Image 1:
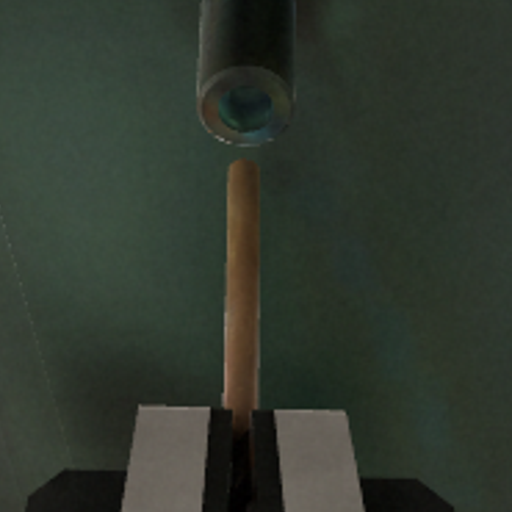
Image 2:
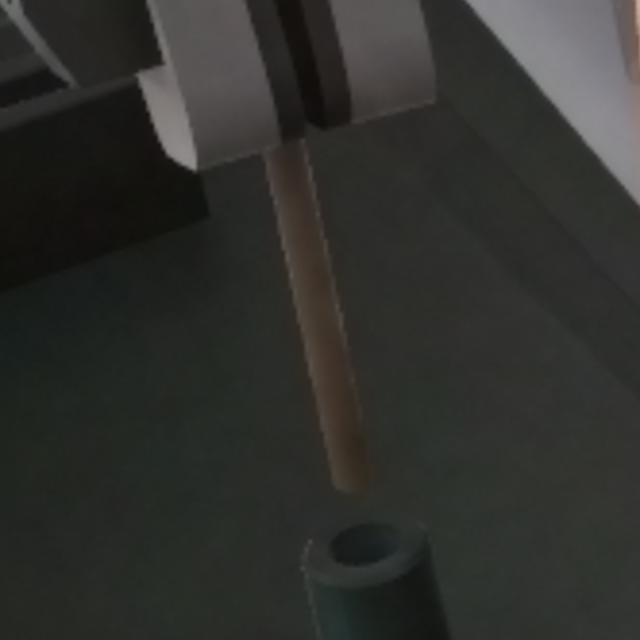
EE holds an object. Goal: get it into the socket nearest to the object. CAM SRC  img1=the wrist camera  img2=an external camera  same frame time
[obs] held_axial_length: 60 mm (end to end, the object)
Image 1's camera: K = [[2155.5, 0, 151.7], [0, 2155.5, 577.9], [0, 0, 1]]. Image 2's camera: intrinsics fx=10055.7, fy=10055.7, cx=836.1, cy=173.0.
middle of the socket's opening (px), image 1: (245, 109)
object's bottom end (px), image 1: (244, 169)
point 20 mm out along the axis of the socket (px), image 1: (241, 275)
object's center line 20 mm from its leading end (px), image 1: (241, 344)
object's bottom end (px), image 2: (354, 483)
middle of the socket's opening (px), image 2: (365, 544)
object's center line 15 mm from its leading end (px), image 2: (311, 277)
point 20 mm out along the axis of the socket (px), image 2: (304, 270)
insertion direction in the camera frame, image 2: [0.16, 0.84, 0.52]
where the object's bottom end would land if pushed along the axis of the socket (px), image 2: (371, 558)
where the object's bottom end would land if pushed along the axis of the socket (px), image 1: (245, 125)

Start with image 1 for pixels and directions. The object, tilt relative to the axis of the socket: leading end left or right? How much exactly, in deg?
0.4 degrees left

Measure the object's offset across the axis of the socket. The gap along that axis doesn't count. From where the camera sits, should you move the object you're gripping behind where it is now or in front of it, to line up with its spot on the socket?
In front

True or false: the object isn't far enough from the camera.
False
